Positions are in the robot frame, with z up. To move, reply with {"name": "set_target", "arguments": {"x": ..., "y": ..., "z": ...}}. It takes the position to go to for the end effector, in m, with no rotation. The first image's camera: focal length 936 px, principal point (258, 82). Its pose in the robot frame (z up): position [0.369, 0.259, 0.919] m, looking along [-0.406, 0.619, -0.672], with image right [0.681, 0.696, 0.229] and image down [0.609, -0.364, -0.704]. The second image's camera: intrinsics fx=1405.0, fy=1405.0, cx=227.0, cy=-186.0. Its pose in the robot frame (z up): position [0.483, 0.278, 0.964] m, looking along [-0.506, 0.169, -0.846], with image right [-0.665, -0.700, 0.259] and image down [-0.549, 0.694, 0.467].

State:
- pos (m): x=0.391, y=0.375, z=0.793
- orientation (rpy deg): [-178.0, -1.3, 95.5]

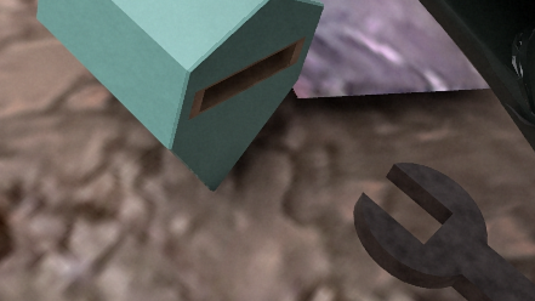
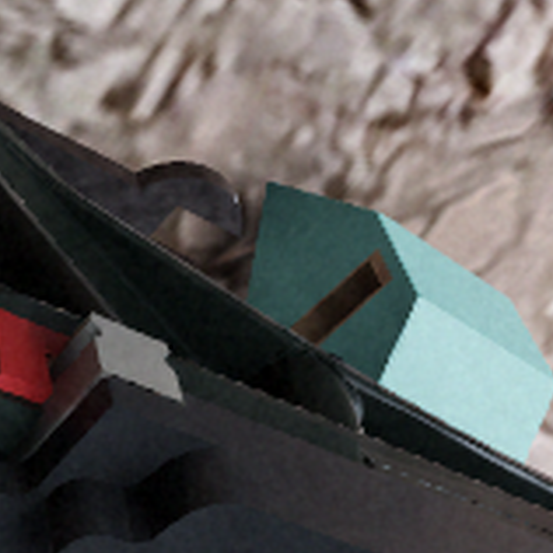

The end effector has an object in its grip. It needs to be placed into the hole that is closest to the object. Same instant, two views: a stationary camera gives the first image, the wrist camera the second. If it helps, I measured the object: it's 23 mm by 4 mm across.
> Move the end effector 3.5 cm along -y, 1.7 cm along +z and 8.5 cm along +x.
{"name": "set_target", "arguments": {"x": 0.476, "y": 0.340, "z": 0.810}}
